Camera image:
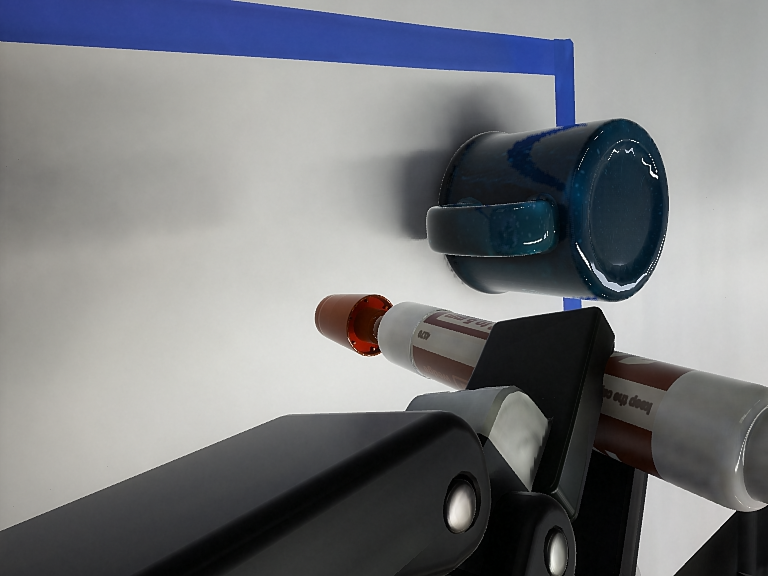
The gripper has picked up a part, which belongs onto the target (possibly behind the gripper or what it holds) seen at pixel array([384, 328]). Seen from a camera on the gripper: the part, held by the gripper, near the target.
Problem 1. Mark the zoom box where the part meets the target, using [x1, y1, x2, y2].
[340, 260, 530, 450]
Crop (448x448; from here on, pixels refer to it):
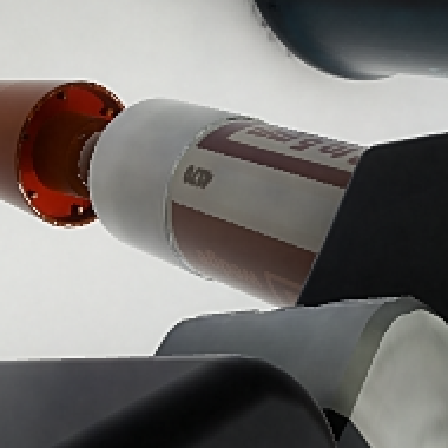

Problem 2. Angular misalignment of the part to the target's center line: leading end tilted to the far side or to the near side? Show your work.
If it were straight, the part would be seen about 41° from end-on
It's seen about 33° from end-on
Its rear end leans 41 - 33 = 8° to the near side, so its leading end points to the far side
So: far side

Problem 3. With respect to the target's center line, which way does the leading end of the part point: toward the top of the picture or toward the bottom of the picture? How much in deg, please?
up, 3 degrees

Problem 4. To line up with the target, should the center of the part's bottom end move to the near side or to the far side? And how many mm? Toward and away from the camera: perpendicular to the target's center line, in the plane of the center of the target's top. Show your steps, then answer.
Leading end at (154, 172), target at (103, 160)
Gap along the axis ≈ 10.3 mm
Pushed straight on, it lands at (101, 160)
Its miss has a component of 2.2 px to the near side
Scale that way ≈ 6.33 px/mm
Offset = 2.2 / 6.33 = 0.3 mm
So: far side, 0.3 mm

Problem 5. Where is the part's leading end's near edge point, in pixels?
(90, 157)

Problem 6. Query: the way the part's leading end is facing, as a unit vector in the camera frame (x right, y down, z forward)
[-0.49, -0.10, 0.87]

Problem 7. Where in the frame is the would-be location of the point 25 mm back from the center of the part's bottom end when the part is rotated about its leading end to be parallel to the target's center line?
(309, 209)
